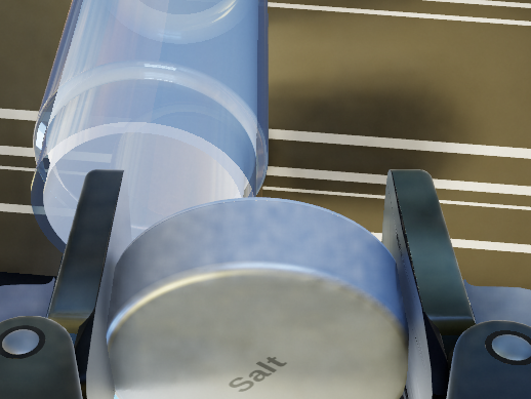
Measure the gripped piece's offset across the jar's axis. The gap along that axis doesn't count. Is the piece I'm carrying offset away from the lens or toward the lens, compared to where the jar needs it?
It's offset toward the lens.
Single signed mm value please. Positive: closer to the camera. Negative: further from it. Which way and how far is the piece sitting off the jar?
3.9
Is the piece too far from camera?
No
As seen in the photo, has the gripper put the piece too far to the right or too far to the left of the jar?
It has put it too far to the right.
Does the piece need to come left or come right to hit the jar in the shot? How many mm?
Left, 19.3 mm
